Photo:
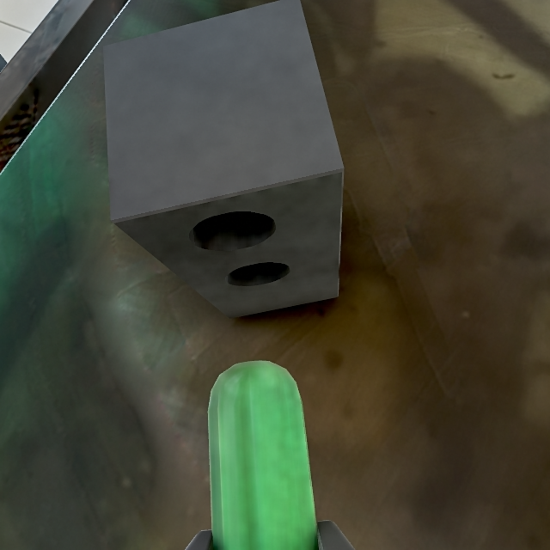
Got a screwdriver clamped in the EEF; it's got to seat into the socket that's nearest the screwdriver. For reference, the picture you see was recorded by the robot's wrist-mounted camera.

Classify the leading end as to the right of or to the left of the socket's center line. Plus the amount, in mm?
0 mm
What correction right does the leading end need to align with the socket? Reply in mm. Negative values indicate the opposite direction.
0
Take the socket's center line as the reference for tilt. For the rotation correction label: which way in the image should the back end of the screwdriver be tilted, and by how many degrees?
Right, 4°
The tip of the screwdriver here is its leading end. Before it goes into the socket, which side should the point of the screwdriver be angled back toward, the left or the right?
It should be angled back toward the left.
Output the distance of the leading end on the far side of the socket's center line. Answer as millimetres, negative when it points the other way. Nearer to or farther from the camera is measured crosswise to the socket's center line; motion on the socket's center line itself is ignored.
1
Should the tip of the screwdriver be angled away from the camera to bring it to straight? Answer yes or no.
no
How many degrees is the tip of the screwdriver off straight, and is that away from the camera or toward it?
2°, away from the camera
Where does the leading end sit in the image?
[252, 362]
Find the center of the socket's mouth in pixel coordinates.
[233, 233]
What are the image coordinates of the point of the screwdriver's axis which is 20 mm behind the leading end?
[259, 464]
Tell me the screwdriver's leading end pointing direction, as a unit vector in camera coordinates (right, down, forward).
[-0.10, -0.93, 0.37]
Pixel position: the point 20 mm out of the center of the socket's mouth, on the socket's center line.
[245, 314]
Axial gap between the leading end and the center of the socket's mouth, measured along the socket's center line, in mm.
31 mm
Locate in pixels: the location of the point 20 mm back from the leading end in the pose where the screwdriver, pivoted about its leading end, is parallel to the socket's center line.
[267, 462]
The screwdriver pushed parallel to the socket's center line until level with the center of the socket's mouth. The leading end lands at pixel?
[233, 234]
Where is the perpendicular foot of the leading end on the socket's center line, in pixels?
[252, 361]
